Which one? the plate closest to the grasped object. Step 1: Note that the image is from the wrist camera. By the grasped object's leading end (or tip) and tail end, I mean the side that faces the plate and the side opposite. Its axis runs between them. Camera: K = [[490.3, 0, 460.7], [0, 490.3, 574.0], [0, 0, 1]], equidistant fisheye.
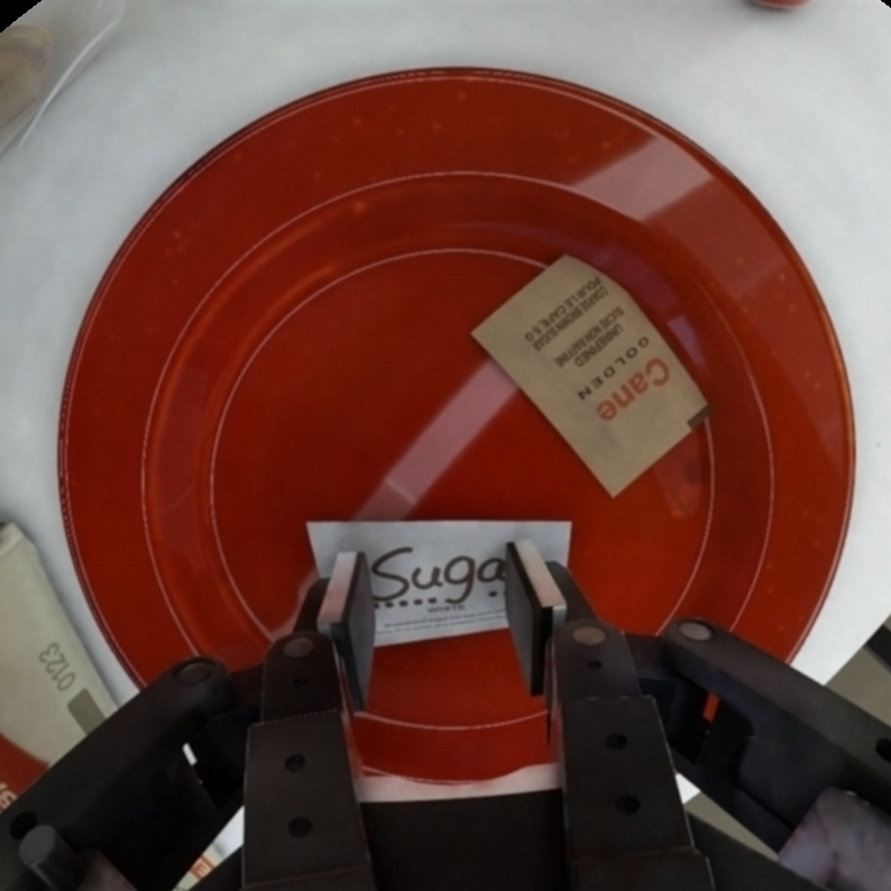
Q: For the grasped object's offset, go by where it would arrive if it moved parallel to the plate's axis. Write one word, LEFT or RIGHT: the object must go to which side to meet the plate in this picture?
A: RIGHT

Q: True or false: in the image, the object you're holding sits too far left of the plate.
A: True

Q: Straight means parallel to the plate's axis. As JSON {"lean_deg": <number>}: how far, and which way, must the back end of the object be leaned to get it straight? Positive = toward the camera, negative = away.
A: {"lean_deg": 12}

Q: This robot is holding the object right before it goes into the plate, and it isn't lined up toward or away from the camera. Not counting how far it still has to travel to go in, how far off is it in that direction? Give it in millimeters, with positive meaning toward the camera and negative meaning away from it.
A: -11 mm

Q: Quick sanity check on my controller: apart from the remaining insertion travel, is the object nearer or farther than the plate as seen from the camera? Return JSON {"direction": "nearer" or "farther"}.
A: {"direction": "farther"}

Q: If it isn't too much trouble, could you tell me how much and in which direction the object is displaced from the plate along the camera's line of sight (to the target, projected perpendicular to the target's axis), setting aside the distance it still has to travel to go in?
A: 11 mm away from the camera
